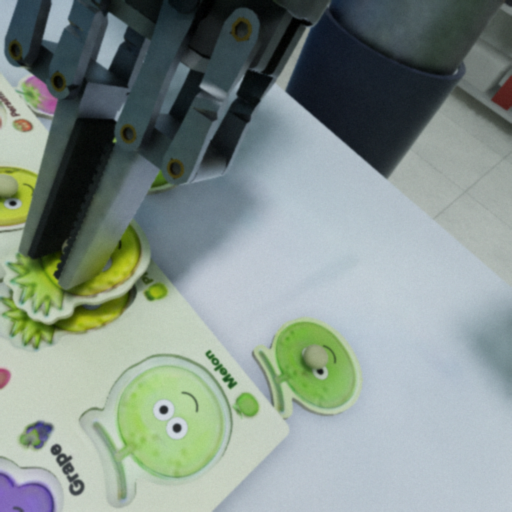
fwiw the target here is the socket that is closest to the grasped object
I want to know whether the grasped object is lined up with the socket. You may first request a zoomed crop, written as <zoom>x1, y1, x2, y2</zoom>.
<zoom>0, 200, 240, 440</zoom>
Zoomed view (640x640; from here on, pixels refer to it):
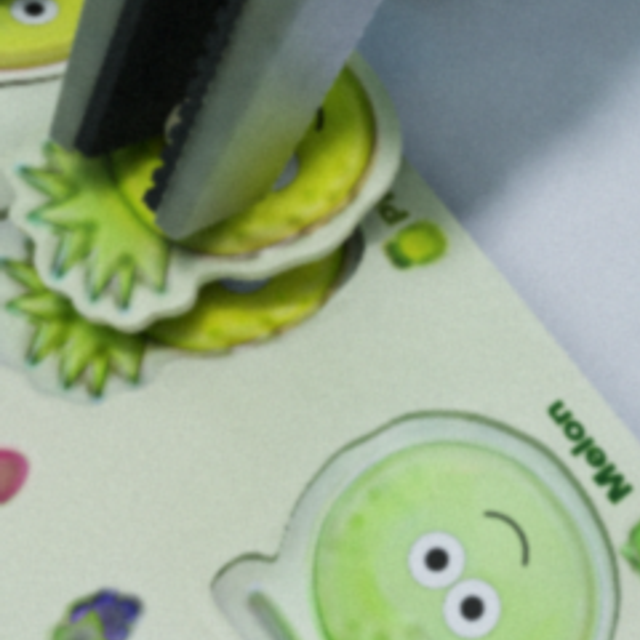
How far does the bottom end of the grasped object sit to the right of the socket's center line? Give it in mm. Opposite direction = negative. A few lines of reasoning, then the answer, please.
Leading end at (214, 165), socket at (175, 244)
Gap along the axis ≈ 14.3 mm
Pushed straight in, it lands at (213, 212)
Its miss has a component of 38.8 px right
Scale that way ≈ 6.13 px/mm
Offset = 38.8 / 6.13 = 6.3 mm
=> 6.3
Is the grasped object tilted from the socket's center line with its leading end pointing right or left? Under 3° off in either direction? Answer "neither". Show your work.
Leading end at (214, 165)
10 mm back along its center line: (204, 137)
If it were straight, that would be at (214, 129)
The difference has a component of 10.6 px left
At about 6.61 px/mm, that's 10.6 / 6.61 = 1.6 mm
Its top leans asin(1.6 / 10) = 9° that way, so its leading end points right
=> right
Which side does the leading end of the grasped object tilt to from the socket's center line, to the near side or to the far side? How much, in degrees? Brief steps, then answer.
If it were straight, the grasped object would be seen about 37° from end-on
It's seen about 28° from end-on
Its top leans 37 - 28 = 9° to the near side, so its leading end points to the far side
=> far side, 9°
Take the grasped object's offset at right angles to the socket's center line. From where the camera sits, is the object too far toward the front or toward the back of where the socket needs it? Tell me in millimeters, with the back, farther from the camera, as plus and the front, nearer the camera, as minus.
+6.5 mm
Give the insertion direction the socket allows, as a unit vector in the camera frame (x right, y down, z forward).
[-0.31, 0.61, 0.73]
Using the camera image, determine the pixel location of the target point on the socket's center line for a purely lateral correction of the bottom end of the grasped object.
(173, 197)
